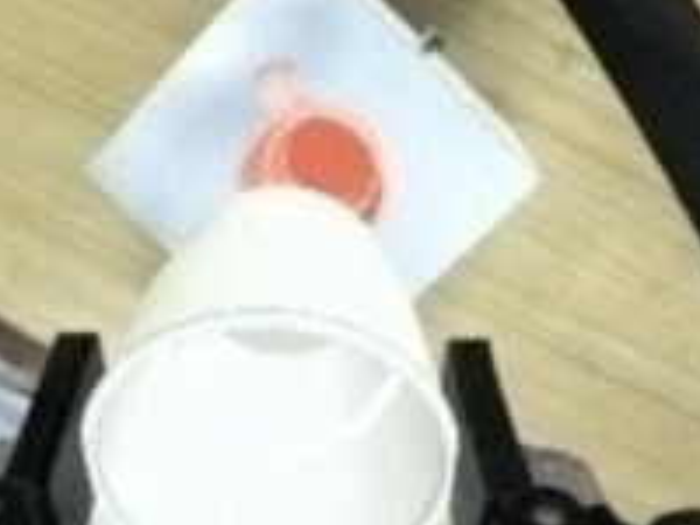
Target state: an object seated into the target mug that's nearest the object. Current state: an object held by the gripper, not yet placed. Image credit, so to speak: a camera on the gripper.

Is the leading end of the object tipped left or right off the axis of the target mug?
Left
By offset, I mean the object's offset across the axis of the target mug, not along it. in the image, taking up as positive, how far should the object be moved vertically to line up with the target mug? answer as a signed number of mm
-11.5 mm
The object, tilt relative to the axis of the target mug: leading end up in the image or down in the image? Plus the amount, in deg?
10° up
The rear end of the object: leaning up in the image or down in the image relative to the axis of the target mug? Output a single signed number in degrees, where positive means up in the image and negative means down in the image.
-10
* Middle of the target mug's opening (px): (310, 186)
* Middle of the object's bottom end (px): (282, 276)
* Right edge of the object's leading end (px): (384, 274)
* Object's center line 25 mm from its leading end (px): (278, 336)
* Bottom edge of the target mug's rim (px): (310, 254)
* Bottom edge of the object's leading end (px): (284, 359)
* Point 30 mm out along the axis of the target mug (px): (298, 204)
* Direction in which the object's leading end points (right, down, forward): [-0.01, -0.43, 0.90]
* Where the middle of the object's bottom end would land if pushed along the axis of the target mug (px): (343, 159)
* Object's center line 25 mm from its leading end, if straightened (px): (261, 317)
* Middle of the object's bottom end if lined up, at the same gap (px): (227, 319)
